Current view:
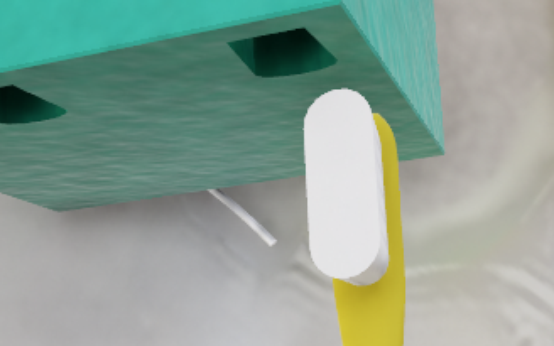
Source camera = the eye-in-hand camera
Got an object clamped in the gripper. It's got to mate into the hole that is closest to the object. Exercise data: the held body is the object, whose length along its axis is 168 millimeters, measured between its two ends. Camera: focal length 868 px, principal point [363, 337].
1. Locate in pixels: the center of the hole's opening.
[284, 55]
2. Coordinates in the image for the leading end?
[348, 104]
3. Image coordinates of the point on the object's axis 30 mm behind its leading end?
[360, 287]
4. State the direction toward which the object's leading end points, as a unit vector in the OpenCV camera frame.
[-0.06, -0.98, 0.21]
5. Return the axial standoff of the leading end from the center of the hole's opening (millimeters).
8.6 mm
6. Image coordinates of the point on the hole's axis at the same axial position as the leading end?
[287, 107]
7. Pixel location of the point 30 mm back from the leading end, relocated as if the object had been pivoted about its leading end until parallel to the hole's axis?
[361, 292]
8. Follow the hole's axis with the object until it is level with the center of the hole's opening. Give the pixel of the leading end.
[345, 52]
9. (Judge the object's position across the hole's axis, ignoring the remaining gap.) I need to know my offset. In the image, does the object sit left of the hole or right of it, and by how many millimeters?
Right of it, 9.7 mm
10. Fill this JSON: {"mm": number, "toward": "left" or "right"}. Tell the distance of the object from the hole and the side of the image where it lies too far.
{"mm": 9.7, "toward": "right"}
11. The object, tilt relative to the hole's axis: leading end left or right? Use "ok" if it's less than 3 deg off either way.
ok
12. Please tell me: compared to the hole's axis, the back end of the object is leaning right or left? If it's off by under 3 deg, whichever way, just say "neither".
neither
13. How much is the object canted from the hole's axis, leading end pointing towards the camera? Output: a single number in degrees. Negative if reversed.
-7
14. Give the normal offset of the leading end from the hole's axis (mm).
9.7 mm
